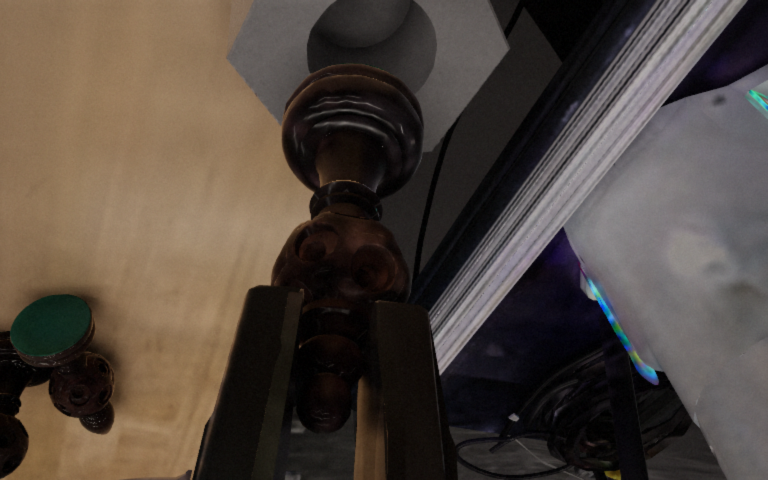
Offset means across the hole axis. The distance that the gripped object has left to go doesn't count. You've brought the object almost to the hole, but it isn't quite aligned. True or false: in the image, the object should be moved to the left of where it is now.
False
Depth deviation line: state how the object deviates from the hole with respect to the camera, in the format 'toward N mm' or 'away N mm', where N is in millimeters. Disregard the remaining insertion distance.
toward 2.1 mm
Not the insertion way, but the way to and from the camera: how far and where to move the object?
2.1 mm farther from the camera
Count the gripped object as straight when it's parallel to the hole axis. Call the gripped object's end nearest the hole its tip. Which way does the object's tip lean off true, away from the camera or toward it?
Away
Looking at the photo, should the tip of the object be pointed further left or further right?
It should be pointed further left.
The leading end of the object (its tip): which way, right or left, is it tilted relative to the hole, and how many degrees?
Right, 9°
